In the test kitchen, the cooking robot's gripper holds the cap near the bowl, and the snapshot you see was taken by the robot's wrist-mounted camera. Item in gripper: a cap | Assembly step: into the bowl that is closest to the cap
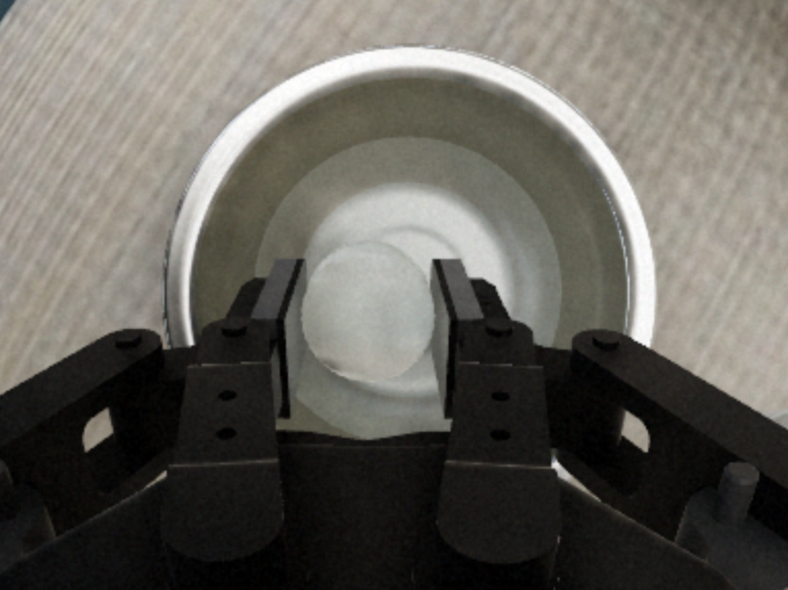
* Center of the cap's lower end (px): [368, 302]
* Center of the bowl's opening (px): [415, 296]
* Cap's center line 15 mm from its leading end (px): [367, 318]
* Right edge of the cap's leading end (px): [431, 302]
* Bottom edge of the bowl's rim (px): [413, 519]
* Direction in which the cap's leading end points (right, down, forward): [0.02, -0.11, 0.99]
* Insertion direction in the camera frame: [0.00, 0.07, 1.00]
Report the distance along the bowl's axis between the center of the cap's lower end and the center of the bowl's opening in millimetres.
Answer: Unclear when looking along the axis: roughly 0 to 15 mm. A look from the side would help.
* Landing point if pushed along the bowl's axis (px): [368, 300]
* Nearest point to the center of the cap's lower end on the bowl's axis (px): [418, 298]
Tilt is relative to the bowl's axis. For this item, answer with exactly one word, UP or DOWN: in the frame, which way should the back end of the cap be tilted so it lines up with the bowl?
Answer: UP
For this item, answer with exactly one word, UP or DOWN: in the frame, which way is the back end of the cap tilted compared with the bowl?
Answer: DOWN
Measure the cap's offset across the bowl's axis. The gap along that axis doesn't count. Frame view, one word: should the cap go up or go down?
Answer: up
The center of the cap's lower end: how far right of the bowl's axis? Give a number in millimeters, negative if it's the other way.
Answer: -12.1
